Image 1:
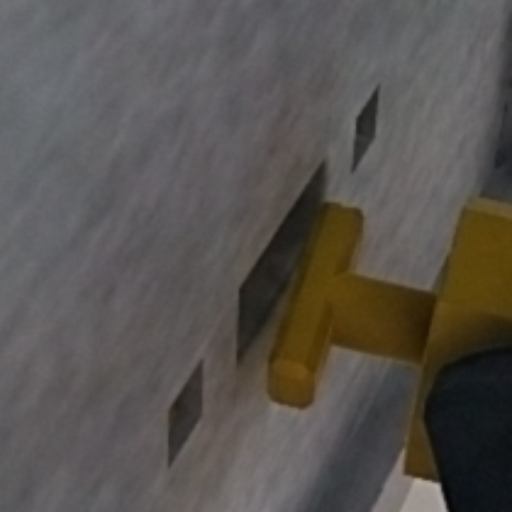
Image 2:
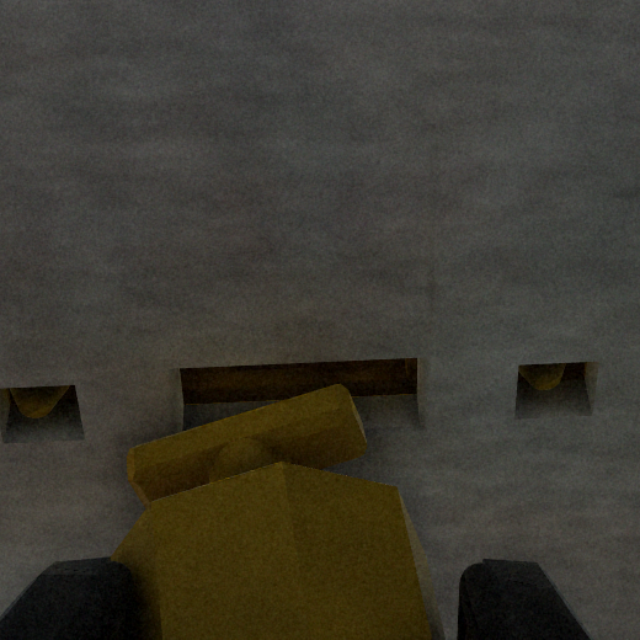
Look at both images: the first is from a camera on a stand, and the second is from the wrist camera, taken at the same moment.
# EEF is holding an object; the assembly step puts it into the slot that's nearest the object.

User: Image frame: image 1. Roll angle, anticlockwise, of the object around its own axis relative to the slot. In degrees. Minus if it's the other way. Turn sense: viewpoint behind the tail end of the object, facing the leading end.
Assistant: 14

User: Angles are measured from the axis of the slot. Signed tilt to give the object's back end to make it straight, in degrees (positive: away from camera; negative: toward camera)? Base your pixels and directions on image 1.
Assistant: -7°

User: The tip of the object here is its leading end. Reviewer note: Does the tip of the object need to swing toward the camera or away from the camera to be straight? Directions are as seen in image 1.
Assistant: The tip needs to swing 7° away from the camera.

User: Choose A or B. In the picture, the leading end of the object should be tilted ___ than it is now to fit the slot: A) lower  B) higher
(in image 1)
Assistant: B

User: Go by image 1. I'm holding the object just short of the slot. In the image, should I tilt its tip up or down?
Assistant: Up

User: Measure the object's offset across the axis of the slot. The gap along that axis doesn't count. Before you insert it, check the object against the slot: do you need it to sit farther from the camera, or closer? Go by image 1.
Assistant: Farther

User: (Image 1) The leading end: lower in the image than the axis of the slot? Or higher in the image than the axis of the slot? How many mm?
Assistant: lower, 3 mm
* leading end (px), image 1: (293, 297)
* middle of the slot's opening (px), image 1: (284, 257)
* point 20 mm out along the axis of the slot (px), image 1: (484, 314)
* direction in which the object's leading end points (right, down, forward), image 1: [-0.97, -0.23, 0.08]
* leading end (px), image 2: (244, 431)
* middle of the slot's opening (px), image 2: (299, 402)
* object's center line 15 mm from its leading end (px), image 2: (265, 578)
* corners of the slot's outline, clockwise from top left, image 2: (173, 374), (421, 362), (419, 429), (182, 441)
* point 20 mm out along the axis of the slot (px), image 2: (304, 593)
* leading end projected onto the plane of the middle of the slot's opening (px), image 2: (244, 406)
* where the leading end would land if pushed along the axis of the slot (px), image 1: (264, 289)
